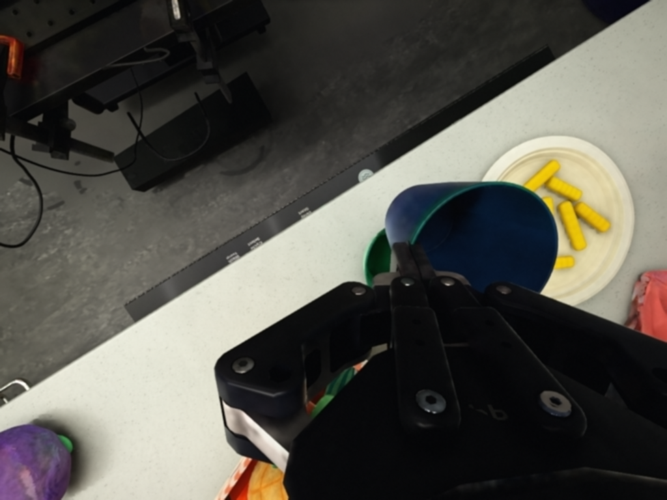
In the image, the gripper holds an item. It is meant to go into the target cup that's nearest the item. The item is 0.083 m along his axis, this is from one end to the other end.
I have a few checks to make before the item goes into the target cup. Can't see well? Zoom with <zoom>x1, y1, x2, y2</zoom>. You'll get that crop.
<zoom>180, 90, 550, 460</zoom>
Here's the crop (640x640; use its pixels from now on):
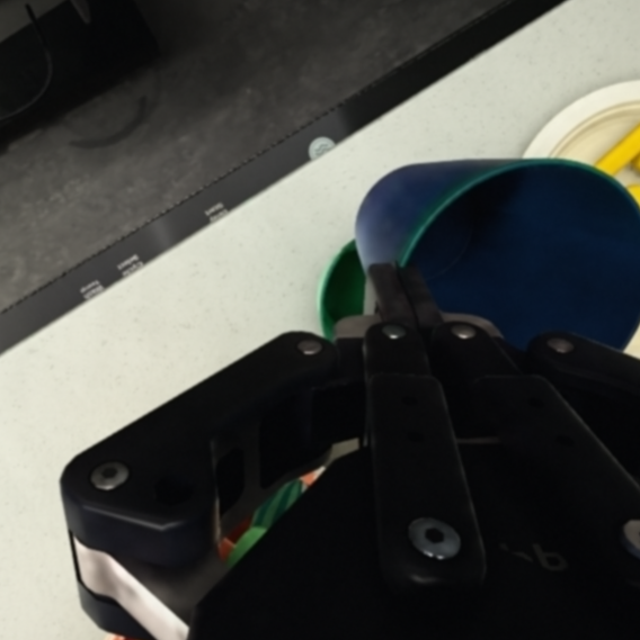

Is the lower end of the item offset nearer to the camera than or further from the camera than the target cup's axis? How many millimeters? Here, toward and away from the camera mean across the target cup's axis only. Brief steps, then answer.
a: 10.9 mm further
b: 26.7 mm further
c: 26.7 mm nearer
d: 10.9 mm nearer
Leading end at (414, 225), target cup at (405, 307)
Gap along the axis ≈ 22.9 mm
Pushed straight in, it lands at (397, 226)
Its miss has a component of 23.6 px nearer to the camera
Scale that way ≈ 2.16 px/mm
Offset = 23.6 / 2.16 = 10.9 mm
Answer: d

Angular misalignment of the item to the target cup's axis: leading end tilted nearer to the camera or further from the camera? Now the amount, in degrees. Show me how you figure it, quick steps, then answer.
If it were straight, the item would be seen about 19° from end-on
It's seen about 26° from end-on
Its tail end leans 26 - 19 = 7° further from the camera, so its leading end points nearer to the camera
Answer: 7° nearer

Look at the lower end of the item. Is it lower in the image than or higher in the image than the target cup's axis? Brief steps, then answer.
Leading end at (414, 225), target cup at (405, 307)
Gap along the axis ≈ 22.9 mm
Pushed straight in, it lands at (397, 226)
Its miss has a component of 78.7 px toward the top of the picture
Scale that way ≈ 2.22 px/mm
Offset = 78.7 / 2.22 = 35.5 mm
Answer: Higher

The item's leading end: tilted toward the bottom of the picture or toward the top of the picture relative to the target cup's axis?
Up

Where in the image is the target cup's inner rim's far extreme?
(484, 321)

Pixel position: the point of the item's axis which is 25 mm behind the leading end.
(440, 242)

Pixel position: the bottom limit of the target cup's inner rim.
(389, 388)

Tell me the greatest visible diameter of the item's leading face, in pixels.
128

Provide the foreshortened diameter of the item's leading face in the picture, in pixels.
113

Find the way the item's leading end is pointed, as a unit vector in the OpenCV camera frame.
[-0.14, -0.33, 0.93]
